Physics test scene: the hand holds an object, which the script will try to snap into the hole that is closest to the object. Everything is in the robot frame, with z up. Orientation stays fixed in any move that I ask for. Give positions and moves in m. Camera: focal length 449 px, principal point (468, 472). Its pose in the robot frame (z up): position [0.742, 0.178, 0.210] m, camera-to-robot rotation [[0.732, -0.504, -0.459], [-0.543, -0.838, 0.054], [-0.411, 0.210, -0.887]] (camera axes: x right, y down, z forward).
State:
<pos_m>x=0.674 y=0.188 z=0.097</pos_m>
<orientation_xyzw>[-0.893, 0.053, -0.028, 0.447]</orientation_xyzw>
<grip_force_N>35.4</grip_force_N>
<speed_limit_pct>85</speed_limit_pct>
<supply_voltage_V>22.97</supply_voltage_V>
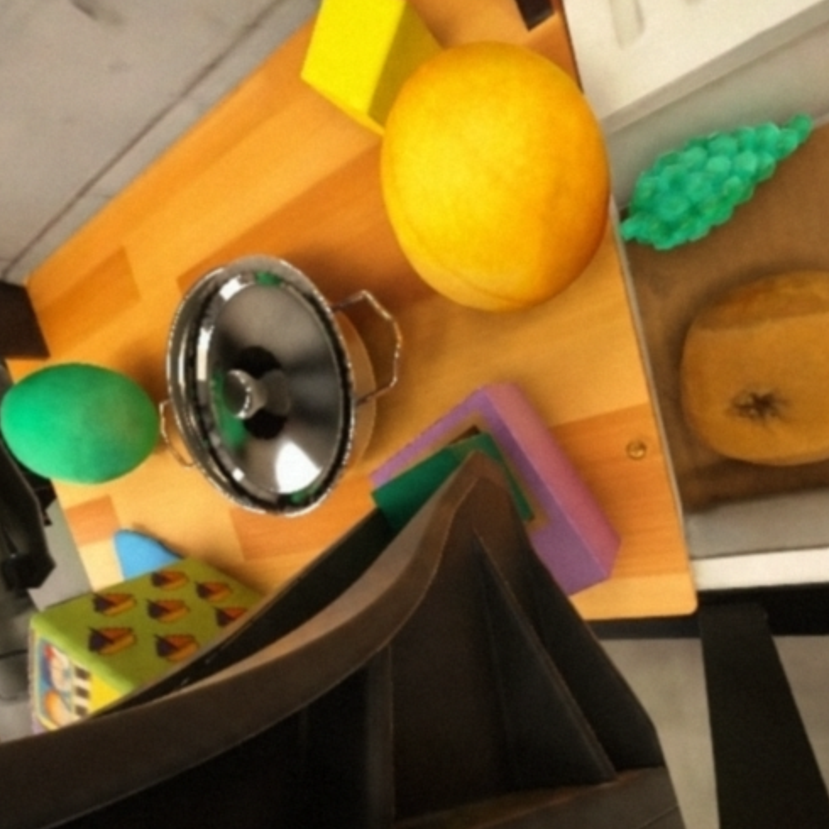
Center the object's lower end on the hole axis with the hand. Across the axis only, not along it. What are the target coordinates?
x=0.669 y=0.188 z=0.097
